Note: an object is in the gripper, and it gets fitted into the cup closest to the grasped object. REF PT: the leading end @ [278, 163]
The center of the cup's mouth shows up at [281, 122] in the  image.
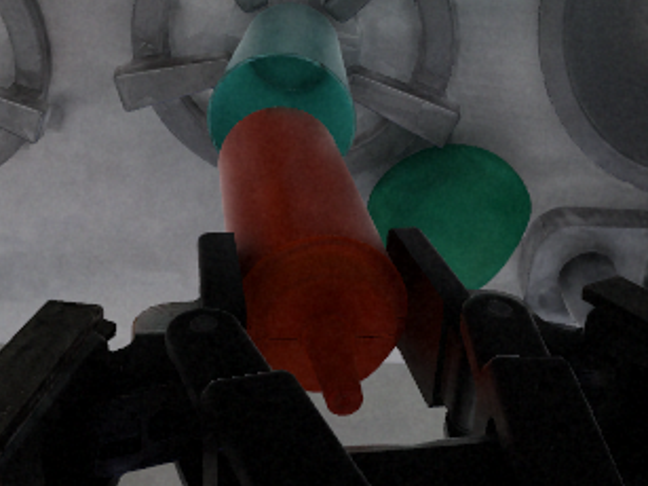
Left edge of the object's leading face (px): [218, 158]
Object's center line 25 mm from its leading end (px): [288, 197]
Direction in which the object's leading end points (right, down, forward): [-0.01, -0.42, 0.91]
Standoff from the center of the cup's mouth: 30.9 mm
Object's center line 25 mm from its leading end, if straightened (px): [272, 209]
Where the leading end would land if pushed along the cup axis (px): [284, 116]

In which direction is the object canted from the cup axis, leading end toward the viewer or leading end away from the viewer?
Away

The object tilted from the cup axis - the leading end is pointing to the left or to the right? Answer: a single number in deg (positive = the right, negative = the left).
-8.5

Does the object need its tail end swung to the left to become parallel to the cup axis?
Yes

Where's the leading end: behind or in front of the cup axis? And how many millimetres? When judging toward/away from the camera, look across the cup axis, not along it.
2.3 mm in front

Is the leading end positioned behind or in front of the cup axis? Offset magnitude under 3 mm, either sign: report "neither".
neither

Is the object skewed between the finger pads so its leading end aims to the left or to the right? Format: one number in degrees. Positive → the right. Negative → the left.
1.6
